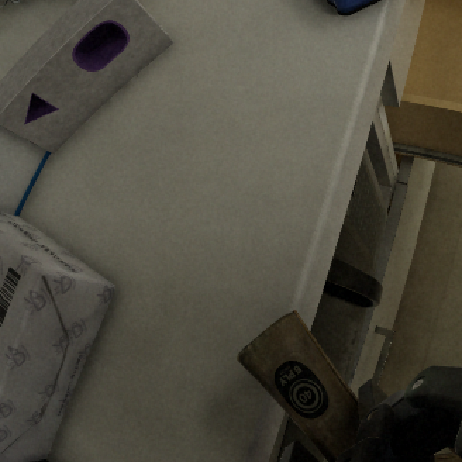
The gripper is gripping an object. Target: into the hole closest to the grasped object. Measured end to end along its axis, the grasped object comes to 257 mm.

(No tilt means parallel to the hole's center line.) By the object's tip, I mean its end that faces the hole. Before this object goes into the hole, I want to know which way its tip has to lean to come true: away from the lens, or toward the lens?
Away from the lens
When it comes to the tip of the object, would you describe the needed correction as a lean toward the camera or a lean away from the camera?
Away
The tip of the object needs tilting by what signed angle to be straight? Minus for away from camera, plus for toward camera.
-7°
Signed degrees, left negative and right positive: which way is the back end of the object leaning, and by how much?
+6°
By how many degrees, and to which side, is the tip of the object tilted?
6° to the left
